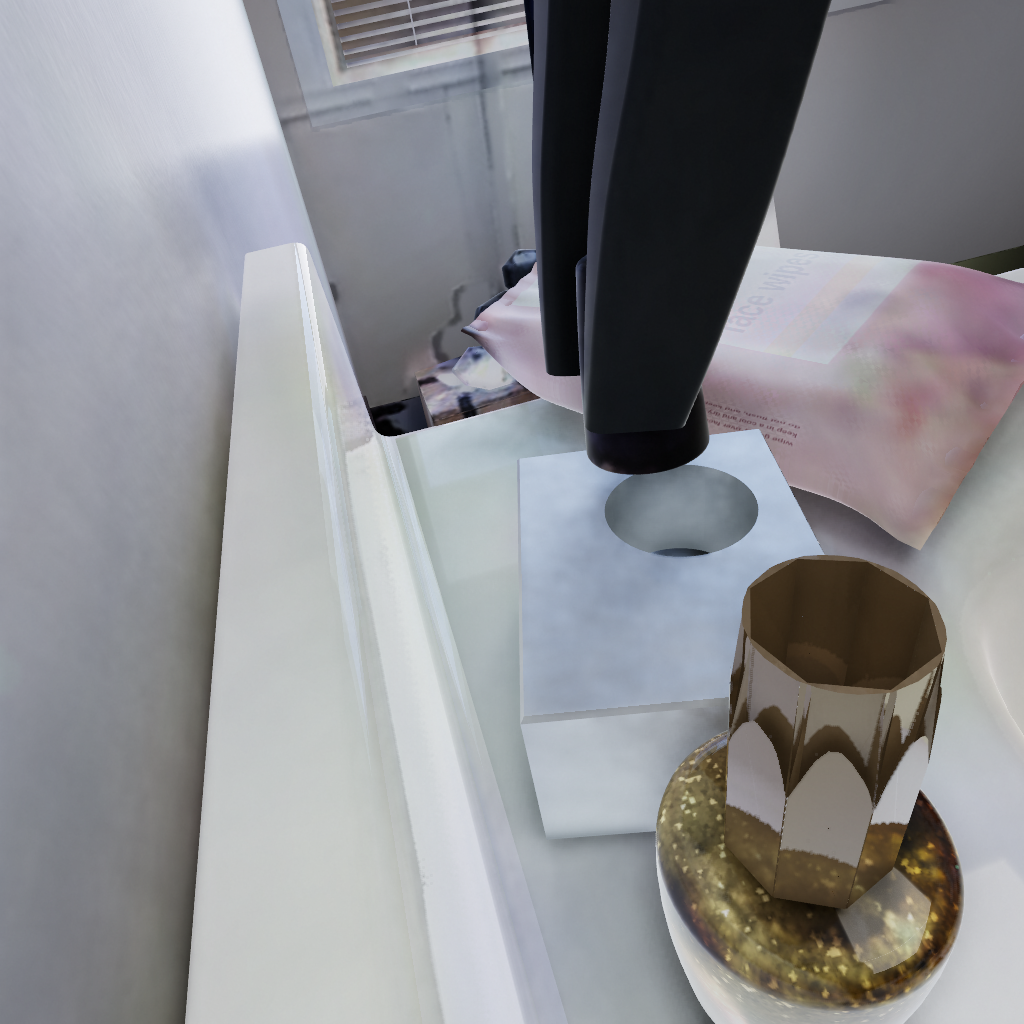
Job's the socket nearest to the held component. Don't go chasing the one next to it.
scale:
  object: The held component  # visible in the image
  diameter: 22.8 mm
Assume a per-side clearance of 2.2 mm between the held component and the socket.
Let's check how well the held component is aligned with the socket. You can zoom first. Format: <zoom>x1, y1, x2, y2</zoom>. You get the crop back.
<zoom>460, 320, 840, 700</zoom>
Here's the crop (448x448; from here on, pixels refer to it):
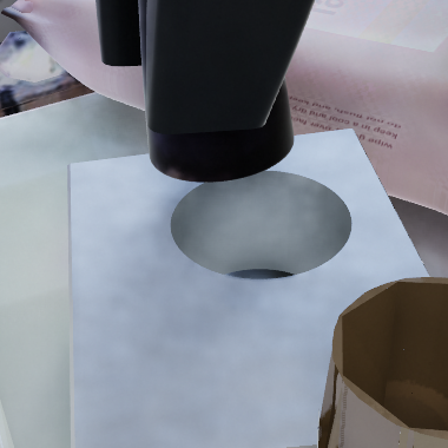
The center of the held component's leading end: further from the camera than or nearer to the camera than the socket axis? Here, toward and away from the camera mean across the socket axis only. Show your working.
Leading end at (220, 148), socket at (259, 220)
Gap along the axis ≈ 7.2 mm
Pushed straight in, it lands at (222, 185)
Its miss has a component of 36.0 px further from the camera
Scale that way ≈ 3.73 px/mm
Offset = 36.0 / 3.73 = 9.7 mm
Final answer: further
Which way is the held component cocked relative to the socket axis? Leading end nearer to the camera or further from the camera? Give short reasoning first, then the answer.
Leading end at (220, 148)
10 mm back along its center line: (214, 91)
If it were straight, that would be at (218, 94)
The difference has a component of 3.4 px further from the camera
At about 3.24 px/mm, that's 3.4 / 3.24 = 1.0 mm
Its rear end leans asin(1.0 / 10) = 6° that way, so its leading end points nearer to the camera
Final answer: nearer
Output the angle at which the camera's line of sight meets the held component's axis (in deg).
63
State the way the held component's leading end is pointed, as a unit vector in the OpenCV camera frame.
[0.20, 0.84, 0.50]
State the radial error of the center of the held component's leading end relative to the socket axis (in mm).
11.1
